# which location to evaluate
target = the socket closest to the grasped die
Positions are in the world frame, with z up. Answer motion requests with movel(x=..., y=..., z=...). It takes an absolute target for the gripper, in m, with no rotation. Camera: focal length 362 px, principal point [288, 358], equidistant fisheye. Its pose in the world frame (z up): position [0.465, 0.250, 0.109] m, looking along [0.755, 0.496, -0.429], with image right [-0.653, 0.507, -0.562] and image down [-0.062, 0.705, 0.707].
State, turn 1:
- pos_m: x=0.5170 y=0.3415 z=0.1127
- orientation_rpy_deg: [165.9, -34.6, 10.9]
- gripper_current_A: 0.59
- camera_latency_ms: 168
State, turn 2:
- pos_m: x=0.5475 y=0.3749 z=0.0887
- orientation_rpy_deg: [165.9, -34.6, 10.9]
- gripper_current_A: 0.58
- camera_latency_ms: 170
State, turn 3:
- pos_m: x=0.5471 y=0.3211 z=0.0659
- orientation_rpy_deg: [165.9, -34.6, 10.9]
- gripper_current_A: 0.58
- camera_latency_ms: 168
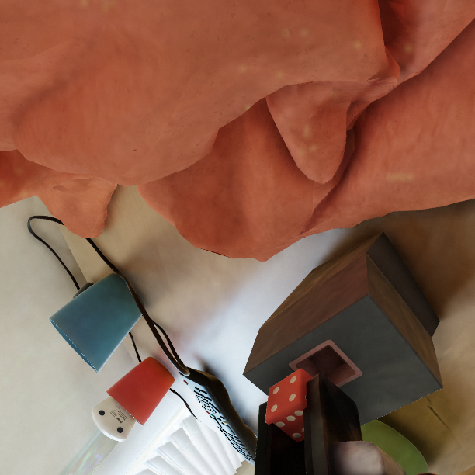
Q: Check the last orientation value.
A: [165.9, -34.6, 10.9]
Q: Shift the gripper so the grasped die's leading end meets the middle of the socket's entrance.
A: movel(x=0.5448, y=0.3231, z=0.0547)
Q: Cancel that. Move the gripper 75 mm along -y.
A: movel(x=0.5471, y=0.2461, z=0.0659)
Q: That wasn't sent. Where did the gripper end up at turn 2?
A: x=0.5475 y=0.3749 z=0.0887
